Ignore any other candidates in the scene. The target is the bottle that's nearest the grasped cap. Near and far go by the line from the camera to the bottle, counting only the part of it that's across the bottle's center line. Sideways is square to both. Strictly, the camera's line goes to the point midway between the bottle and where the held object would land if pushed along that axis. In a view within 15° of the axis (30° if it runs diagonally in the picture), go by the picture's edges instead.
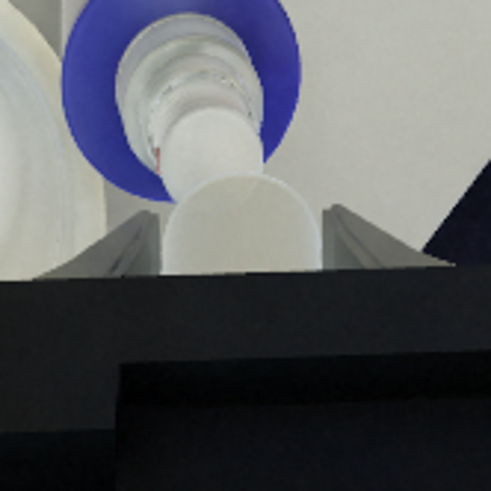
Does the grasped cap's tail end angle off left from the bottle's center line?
yes

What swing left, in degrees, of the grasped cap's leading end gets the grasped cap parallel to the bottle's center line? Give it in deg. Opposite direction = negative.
10.4

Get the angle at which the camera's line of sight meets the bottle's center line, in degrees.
20.1

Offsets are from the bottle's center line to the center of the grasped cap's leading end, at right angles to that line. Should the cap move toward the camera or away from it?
toward

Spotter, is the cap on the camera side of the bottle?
No

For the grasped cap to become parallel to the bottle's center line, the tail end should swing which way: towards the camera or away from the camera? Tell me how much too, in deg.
3.8 deg towards

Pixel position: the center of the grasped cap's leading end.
(242, 249)

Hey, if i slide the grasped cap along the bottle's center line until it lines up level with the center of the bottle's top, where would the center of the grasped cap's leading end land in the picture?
(214, 175)

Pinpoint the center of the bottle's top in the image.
(212, 162)

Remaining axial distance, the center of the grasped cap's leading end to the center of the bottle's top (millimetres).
28.9 mm
